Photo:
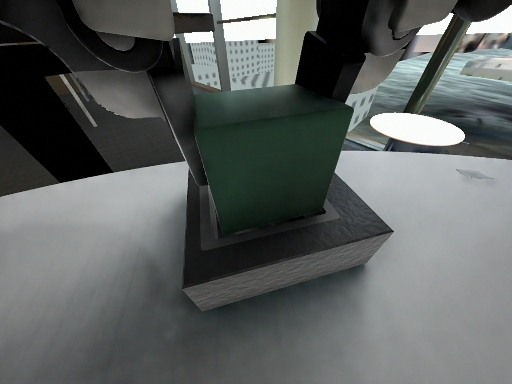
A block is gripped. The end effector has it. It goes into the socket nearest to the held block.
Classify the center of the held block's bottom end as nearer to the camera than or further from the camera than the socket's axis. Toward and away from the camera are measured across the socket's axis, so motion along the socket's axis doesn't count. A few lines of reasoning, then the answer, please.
Leading end at [262, 194], socket at [259, 192]
Gap along the axis ≈ 0.9 mm
Pushed straight in, it lands at [262, 196]
Its miss has a component of 4.3 px nearer to the camera
Scale that way ≈ 1.63 px/mm
Offset = 4.3 / 1.63 = 2.6 mm
Answer: nearer

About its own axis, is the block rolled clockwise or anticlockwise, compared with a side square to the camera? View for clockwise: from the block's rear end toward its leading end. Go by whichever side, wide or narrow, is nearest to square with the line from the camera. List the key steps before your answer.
Across its leading end, its midline runs from [217, 204] to [303, 185]
Square to the camera, that would run from [218, 195] to [307, 194]
So it's rolled about 17° anticlockwise
Answer: anticlockwise

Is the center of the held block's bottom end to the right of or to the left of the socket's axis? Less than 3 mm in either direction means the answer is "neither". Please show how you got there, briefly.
Leading end at [262, 194], socket at [259, 192]
Gap along the axis ≈ 0.9 mm
Pushed straight in, it lands at [262, 196]
Its miss has a component of 3.1 px to the right
Scale that way ≈ 2.36 px/mm
Offset = 3.1 / 2.36 = 1.3 mm
Answer: neither

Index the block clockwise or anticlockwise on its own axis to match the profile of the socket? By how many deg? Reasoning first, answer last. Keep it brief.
Across its leading end, its midline runs from [217, 204] to [303, 185]
Matched to the socket, that would run from [217, 203] to [303, 186]
So it's rolled about 2° anticlockwise
Answer: clockwise, 2°
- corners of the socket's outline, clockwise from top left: [207, 175], [289, 161], [327, 213], [212, 240]
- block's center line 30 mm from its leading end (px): [261, 121]
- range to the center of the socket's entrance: 7.4 cm
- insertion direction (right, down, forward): [0.03, 0.73, 0.68]
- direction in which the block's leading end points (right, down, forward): [0.04, 0.75, 0.67]
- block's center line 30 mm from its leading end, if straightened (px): [262, 121]
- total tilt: 1°
